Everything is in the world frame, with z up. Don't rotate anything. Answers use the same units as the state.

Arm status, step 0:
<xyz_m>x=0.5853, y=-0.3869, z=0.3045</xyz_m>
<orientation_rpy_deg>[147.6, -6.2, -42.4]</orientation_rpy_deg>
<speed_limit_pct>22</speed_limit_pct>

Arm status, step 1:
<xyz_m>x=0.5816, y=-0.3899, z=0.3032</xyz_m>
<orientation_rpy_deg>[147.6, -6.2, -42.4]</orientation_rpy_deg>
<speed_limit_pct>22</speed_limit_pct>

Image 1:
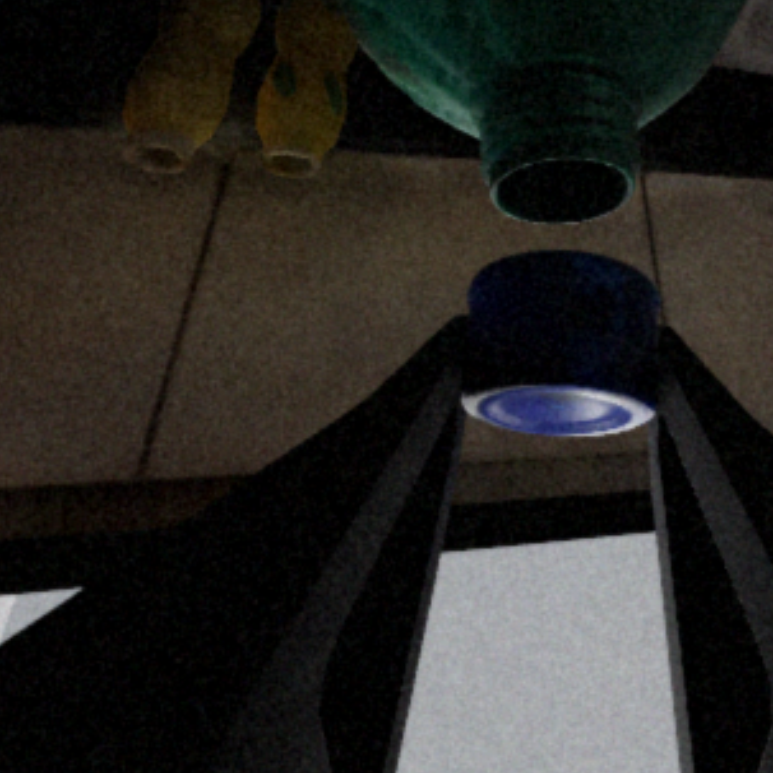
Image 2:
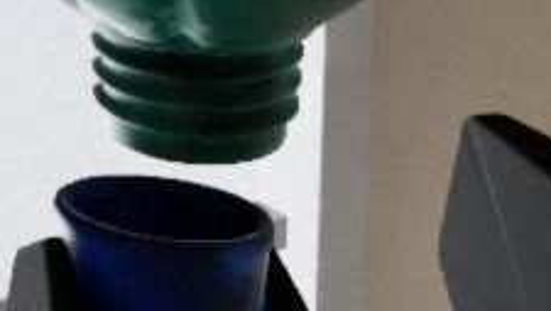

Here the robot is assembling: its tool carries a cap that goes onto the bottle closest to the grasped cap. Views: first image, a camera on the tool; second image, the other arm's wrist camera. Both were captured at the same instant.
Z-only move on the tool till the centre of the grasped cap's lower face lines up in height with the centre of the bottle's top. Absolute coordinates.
x=0.5816, y=-0.3899, z=0.2871

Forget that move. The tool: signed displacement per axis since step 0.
x=-0.0037, y=-0.0030, z=-0.0013

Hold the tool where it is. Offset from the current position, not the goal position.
x=0.0000, y=0.0000, z=0.0000

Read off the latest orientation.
[147.6, -6.2, -42.4]
